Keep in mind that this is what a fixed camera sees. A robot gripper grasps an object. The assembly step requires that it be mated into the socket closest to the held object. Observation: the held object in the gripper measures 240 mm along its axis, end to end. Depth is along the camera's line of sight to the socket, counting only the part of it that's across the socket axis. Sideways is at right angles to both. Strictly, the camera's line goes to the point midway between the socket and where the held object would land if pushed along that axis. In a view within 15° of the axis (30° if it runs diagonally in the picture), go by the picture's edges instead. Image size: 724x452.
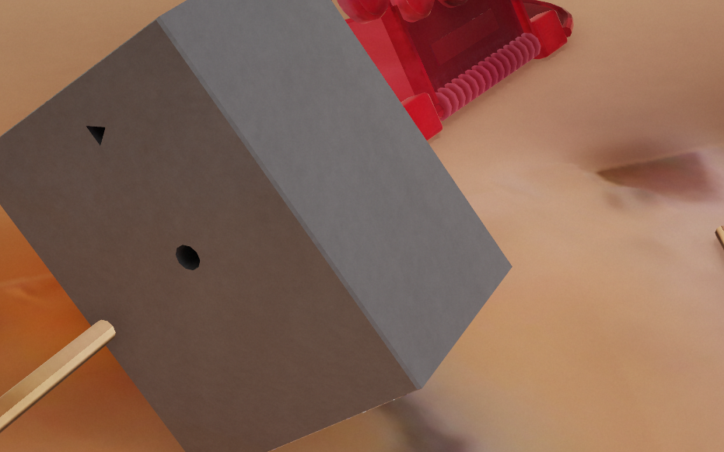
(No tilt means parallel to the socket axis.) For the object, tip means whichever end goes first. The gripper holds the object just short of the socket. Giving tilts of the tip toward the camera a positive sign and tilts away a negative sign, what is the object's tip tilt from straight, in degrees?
-3°
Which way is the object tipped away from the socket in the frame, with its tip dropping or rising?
dropping
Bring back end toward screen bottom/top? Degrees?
Toward screen bottom, 2°
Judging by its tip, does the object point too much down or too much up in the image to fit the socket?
down
